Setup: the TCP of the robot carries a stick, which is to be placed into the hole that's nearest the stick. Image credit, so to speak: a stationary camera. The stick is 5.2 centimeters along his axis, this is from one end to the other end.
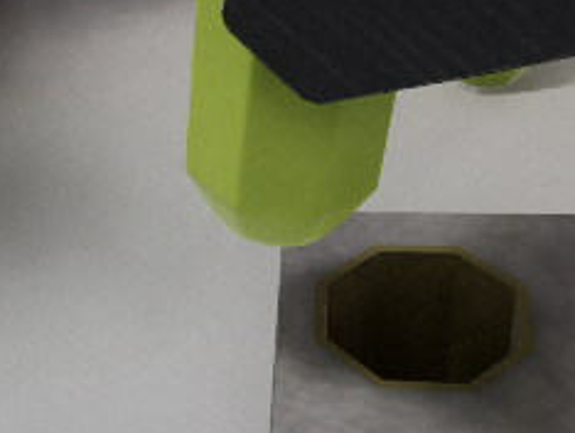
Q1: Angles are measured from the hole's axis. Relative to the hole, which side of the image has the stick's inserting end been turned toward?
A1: Left

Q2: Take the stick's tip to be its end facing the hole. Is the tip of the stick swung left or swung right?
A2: It's swung left.

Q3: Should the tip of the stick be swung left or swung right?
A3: It should be swung right.

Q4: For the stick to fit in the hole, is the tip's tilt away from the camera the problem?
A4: Yes

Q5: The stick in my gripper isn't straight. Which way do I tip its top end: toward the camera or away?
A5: Away from the camera.

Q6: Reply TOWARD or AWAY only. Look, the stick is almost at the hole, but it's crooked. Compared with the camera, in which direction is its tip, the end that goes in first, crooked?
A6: AWAY

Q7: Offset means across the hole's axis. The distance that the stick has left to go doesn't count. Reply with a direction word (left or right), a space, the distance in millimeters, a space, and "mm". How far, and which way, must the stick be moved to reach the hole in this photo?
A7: right 15 mm

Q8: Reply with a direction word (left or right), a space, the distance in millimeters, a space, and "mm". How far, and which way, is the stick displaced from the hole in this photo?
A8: left 15 mm

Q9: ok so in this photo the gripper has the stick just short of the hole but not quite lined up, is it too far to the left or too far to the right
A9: too far to the left
